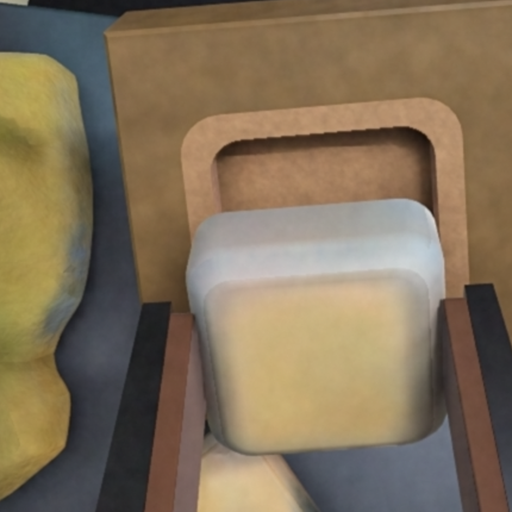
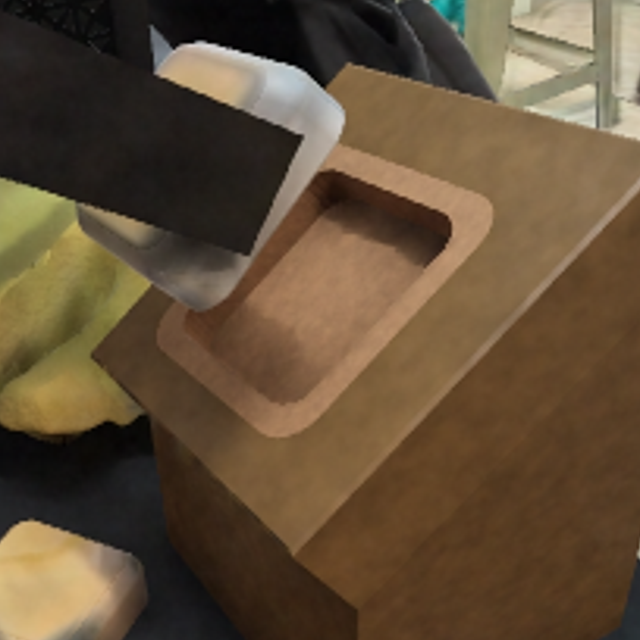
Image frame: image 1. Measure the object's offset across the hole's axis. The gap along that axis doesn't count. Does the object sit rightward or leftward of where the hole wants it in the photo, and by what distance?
Leftward, 1.6 mm
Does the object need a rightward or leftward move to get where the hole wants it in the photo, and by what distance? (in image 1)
Rightward, 1.6 mm
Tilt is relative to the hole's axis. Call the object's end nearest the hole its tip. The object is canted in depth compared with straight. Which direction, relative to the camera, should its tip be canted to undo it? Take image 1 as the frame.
Away from the camera
